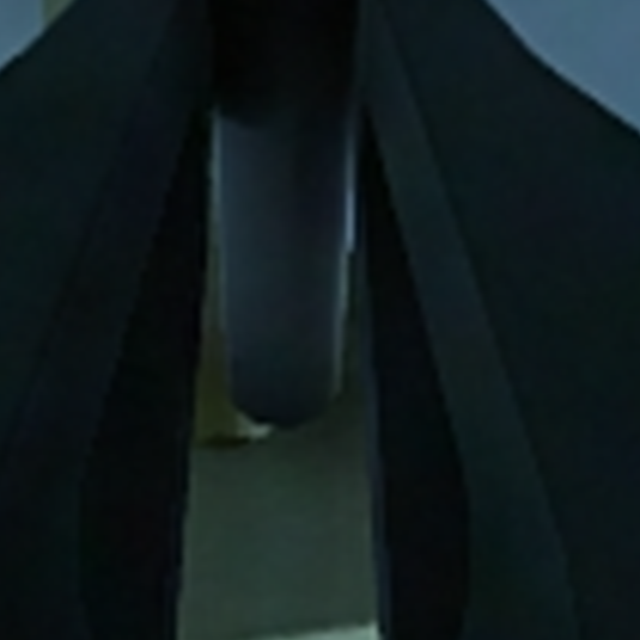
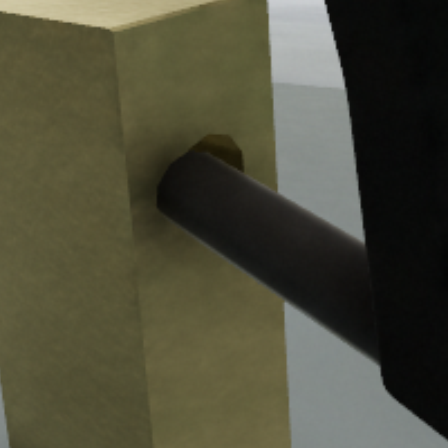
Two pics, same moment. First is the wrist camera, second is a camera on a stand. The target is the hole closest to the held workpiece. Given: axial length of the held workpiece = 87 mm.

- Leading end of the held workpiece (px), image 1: (282, 380)
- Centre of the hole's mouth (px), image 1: (218, 387)
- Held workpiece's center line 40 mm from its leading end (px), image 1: (282, 86)
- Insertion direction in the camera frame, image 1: [-0.03, 0.52, 0.86]
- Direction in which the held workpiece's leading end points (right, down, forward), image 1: [-0.02, 0.68, 0.74]
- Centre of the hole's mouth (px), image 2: (211, 176)
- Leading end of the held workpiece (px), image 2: (186, 185)
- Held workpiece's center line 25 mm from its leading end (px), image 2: (323, 272)
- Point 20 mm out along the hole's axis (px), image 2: (320, 211)
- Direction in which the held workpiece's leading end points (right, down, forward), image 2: [-0.52, -0.36, 0.78]
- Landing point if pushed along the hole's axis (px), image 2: (179, 183)
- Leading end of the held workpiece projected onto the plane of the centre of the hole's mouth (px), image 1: (282, 386)
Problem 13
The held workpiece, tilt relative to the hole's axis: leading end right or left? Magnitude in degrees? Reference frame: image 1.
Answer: 0°
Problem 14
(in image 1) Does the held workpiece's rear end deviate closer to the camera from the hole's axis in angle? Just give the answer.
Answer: No
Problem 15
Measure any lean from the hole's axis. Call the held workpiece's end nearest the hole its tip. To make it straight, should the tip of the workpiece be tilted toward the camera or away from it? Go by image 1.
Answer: The tip should be tilted 12° away from the camera.
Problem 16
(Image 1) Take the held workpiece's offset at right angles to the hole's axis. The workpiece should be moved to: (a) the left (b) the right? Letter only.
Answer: a
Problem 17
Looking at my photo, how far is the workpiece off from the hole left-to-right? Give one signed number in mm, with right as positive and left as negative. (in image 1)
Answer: +6 mm
